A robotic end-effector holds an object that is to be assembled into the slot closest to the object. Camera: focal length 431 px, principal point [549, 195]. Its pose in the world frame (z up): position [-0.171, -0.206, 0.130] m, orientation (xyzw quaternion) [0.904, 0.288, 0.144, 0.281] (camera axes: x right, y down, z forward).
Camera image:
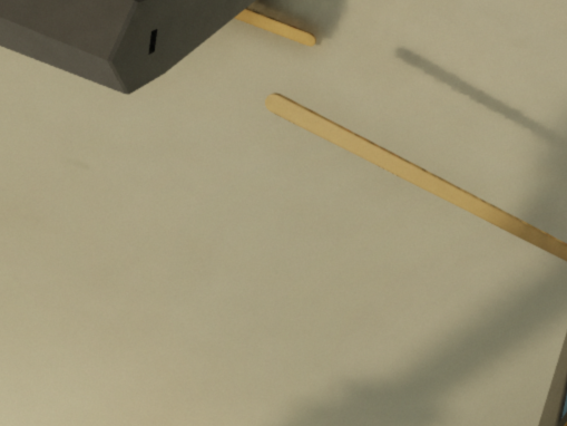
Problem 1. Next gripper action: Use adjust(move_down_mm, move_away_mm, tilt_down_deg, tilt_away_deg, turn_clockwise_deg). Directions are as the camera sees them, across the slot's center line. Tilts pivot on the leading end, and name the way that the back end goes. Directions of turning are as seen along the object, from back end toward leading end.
adjust(-1.6, -2.1, -5, 4, -9)
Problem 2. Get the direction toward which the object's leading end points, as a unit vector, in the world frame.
[-0.99, -0.05, -0.10]
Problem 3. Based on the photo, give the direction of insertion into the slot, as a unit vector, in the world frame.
[-1.00, -0.09, 0.00]
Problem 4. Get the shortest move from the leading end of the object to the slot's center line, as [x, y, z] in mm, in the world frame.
[-0.2, 2.5, 0.9]
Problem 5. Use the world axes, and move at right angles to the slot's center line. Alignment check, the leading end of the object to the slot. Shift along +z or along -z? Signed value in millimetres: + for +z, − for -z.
1
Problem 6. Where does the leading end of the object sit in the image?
[266, 98]
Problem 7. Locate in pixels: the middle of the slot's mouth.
[153, 41]
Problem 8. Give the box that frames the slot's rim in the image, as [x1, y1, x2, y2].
[148, 28, 157, 54]
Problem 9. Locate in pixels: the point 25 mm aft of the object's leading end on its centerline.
[369, 151]
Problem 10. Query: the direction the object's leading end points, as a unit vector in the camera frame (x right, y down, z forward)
[-0.83, -0.46, -0.32]
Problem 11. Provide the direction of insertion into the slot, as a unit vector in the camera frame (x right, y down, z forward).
[-0.84, -0.38, -0.38]
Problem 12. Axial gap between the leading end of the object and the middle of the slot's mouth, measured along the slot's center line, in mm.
22 mm
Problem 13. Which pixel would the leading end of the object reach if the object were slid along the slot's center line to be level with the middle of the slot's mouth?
[154, 50]
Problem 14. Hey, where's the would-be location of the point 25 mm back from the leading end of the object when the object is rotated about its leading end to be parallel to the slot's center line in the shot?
[373, 143]
